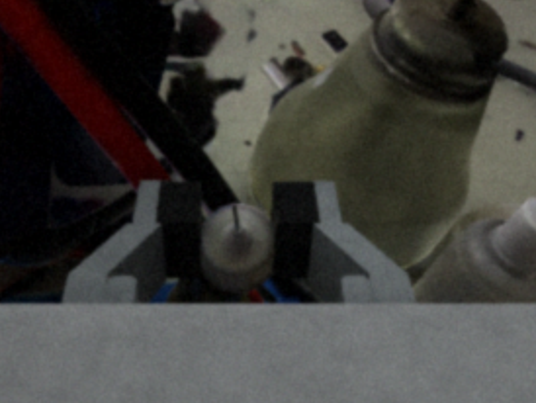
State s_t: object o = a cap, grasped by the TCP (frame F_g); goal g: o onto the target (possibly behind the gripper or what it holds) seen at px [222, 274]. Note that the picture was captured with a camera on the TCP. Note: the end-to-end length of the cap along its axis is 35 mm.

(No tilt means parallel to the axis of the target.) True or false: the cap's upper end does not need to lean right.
false
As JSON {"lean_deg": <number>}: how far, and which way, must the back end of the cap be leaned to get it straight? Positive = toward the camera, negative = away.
{"lean_deg": -24}
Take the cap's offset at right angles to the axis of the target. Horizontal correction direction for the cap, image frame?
left
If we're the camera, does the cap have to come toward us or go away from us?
toward us
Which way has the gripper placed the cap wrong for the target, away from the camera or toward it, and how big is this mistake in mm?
Away from the camera, 4 mm.
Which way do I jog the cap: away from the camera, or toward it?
toward
